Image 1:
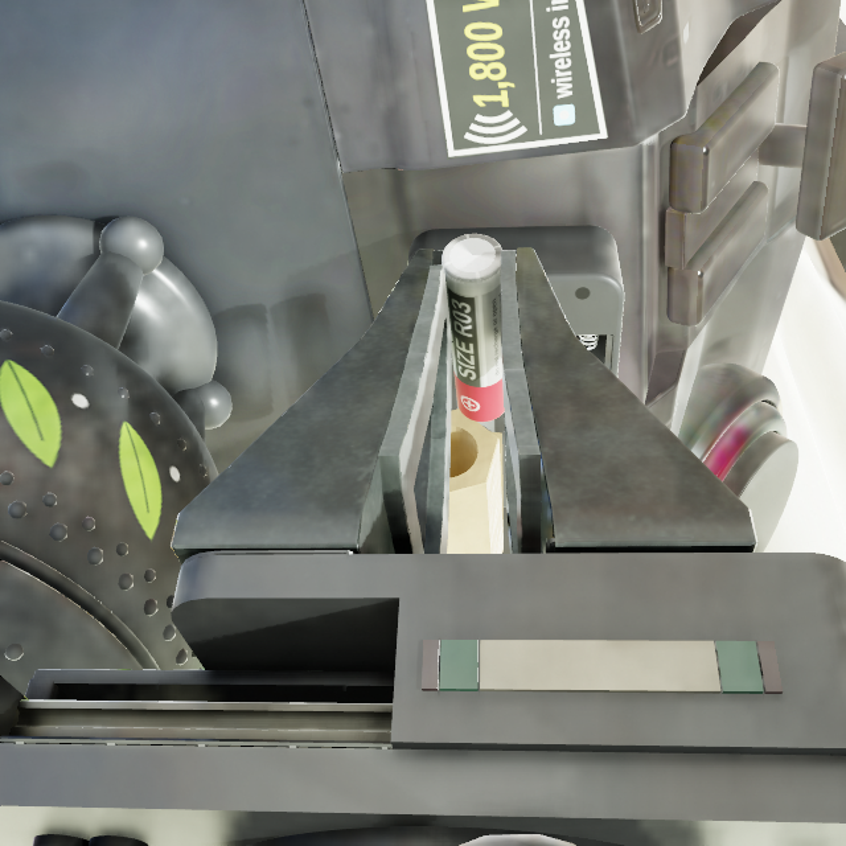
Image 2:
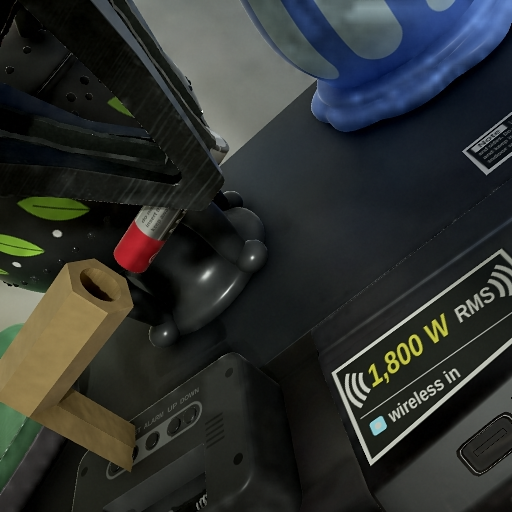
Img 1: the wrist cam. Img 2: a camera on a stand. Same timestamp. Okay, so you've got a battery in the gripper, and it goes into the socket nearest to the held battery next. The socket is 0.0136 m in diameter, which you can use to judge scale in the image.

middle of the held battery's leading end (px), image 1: (483, 405)
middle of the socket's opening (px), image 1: (446, 451)
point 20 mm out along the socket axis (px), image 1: (439, 396)
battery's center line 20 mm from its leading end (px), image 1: (478, 345)
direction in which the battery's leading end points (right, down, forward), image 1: [0.09, 0.54, 0.84]
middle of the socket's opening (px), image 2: (100, 284)
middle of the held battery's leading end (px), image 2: (127, 264)
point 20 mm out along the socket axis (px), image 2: (135, 237)
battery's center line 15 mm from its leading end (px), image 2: (154, 224)
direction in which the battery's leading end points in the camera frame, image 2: [-0.57, 0.71, 0.41]
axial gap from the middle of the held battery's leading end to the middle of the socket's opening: 16.3 mm
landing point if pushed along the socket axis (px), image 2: (98, 302)
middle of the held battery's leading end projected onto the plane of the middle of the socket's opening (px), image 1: (485, 450)
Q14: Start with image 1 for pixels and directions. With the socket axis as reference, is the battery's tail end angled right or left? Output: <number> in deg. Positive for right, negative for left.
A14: -0.4
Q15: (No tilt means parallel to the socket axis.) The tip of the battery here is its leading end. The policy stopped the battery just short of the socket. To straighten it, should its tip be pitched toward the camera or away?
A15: Its tip should be pitched toward the camera.
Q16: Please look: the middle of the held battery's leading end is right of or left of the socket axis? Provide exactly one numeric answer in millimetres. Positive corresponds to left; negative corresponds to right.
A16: -8.5
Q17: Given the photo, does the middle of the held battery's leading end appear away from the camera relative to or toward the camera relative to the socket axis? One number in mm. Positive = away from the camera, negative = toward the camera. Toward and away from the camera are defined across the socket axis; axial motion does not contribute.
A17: -0.6
